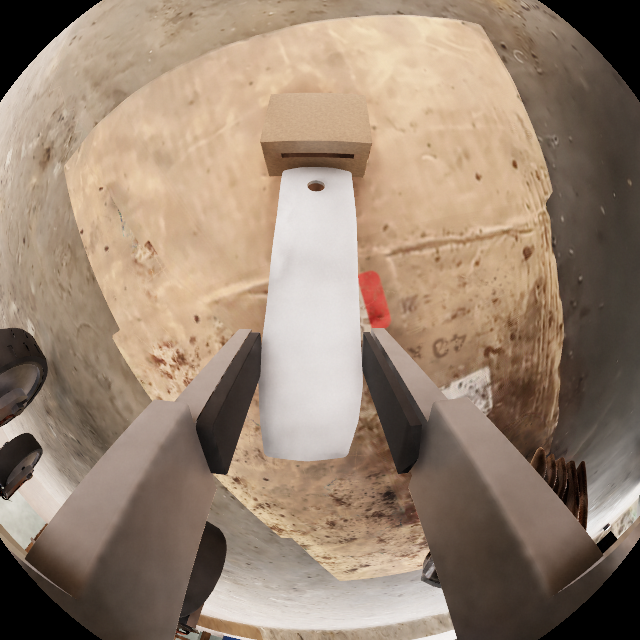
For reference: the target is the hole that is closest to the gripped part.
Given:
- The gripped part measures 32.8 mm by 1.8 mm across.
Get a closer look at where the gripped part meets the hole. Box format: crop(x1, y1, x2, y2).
crop(180, 50, 520, 390)
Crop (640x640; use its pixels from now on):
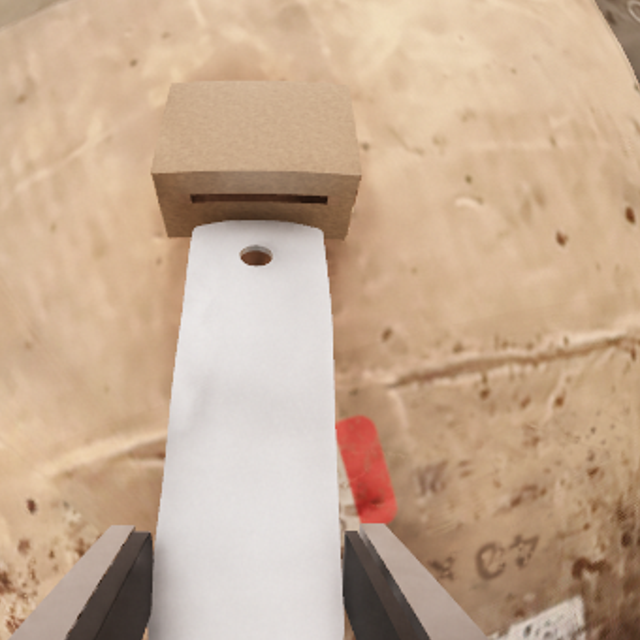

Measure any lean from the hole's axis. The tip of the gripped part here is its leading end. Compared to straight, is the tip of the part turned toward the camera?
No

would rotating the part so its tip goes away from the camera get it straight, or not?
no

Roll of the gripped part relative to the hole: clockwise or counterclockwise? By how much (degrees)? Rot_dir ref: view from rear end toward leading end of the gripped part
1 degree clockwise

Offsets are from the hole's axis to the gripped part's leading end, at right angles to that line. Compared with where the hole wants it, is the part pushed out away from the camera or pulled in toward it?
Pushed out

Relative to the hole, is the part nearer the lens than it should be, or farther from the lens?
Farther

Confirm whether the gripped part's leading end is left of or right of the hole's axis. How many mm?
0.4 mm right

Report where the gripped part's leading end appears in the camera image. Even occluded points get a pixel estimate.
x=259, y=222

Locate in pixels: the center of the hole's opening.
x=259, y=197

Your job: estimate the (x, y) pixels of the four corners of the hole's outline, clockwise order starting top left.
x=190, y=194, x=328, y=196, x=326, y=204, x=191, y=202

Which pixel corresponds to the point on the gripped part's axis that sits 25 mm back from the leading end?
x=257, y=286

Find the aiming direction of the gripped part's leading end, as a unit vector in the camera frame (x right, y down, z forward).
[0.02, -0.93, 0.37]

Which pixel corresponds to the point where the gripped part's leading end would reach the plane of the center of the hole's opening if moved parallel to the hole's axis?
x=260, y=214
